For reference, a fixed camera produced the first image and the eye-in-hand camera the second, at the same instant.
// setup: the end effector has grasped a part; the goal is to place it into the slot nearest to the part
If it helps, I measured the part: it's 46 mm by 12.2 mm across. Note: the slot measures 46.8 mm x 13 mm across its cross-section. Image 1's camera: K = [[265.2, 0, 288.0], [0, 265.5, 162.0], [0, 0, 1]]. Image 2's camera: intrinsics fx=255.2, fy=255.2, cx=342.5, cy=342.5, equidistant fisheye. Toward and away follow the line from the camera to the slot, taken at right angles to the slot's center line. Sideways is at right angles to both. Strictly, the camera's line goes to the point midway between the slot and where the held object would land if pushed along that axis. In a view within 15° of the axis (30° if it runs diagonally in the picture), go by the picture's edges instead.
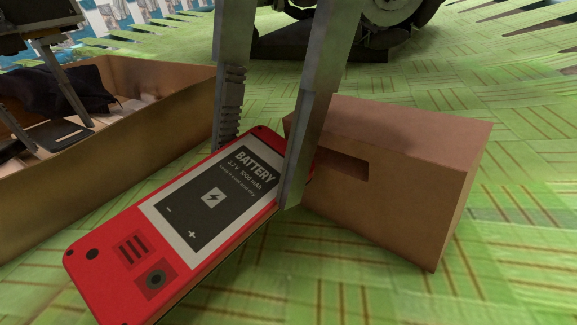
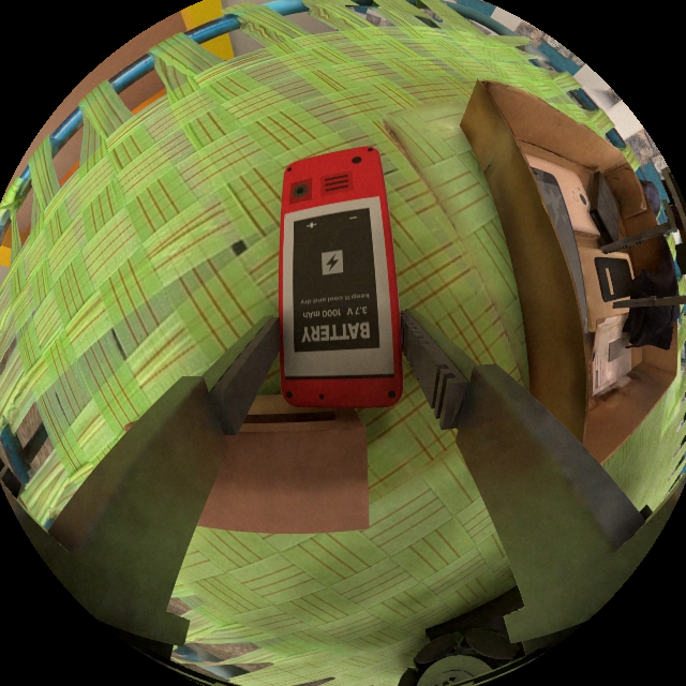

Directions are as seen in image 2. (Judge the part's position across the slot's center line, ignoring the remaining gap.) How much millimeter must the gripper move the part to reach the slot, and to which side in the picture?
26.2 mm to the left

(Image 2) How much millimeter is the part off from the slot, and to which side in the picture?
26.2 mm to the right

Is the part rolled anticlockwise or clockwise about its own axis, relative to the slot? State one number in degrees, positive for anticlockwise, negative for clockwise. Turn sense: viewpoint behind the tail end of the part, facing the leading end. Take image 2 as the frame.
-19

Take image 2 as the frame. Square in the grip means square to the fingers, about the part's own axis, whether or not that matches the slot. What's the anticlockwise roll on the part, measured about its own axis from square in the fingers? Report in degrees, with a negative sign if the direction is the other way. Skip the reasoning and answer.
-14

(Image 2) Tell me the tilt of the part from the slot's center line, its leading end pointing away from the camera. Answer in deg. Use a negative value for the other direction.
-3

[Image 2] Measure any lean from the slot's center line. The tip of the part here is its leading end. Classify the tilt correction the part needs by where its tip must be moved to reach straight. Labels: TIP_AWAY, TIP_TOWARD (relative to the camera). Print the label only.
TIP_AWAY

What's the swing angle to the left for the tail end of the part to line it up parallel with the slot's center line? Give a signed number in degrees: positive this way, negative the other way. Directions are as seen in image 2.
1

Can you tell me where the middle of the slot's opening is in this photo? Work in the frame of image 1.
[328, 158]

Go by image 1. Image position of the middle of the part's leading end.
[288, 147]

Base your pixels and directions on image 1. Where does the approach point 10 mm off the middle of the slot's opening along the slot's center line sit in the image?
[317, 167]

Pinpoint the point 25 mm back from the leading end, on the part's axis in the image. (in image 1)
[257, 171]

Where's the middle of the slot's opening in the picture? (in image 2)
[274, 418]

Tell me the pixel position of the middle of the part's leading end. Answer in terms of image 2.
[342, 405]

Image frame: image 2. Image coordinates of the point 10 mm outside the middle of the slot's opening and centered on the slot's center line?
[272, 392]

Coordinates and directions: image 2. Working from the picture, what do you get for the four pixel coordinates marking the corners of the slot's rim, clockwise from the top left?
[212, 423], [224, 414], [334, 411], [336, 420]

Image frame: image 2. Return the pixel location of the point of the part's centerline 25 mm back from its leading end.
[339, 339]

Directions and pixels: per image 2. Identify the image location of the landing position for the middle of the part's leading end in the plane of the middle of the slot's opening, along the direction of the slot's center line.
[343, 414]

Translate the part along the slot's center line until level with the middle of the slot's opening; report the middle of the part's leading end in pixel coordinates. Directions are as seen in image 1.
[292, 145]

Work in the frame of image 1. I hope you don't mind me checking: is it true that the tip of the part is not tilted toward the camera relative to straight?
No
